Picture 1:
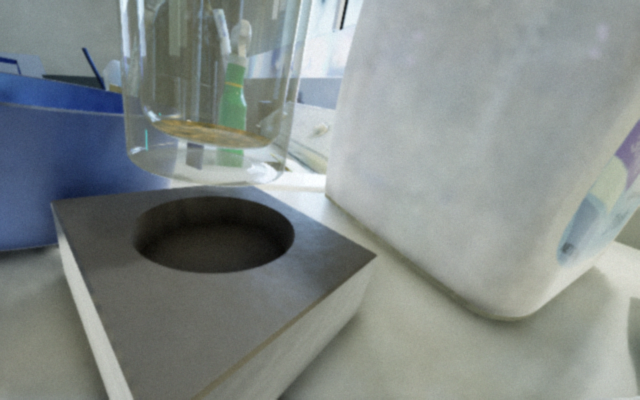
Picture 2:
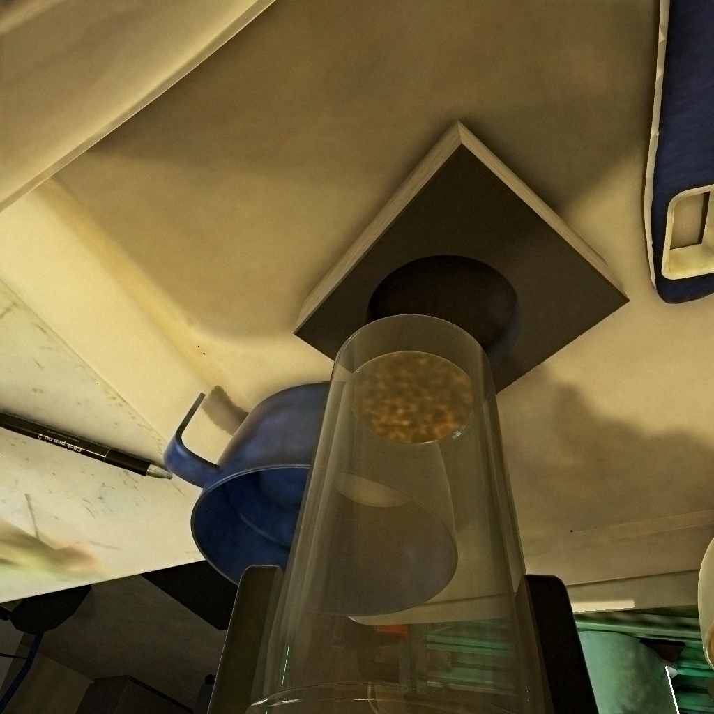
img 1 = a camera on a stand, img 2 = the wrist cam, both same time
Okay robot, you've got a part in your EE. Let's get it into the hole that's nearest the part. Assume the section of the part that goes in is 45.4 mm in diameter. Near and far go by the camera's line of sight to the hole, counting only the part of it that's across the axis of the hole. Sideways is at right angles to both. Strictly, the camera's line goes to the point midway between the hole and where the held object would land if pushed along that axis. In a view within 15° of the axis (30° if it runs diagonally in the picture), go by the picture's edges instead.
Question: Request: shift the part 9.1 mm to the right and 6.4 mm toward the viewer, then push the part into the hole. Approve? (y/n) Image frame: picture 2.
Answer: Yes. It's already straight, so go ahead.
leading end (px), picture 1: (215, 163)
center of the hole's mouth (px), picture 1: (223, 224)
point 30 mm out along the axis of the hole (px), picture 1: (230, 131)
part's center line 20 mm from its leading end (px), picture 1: (219, 100)
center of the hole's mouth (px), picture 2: (441, 325)
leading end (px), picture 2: (410, 376)
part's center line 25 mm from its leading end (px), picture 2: (408, 440)
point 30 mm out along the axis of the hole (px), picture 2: (444, 389)
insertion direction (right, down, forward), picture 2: [0.12, -0.61, 0.78]
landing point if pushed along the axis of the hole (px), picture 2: (412, 342)
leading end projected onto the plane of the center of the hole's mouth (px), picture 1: (212, 210)
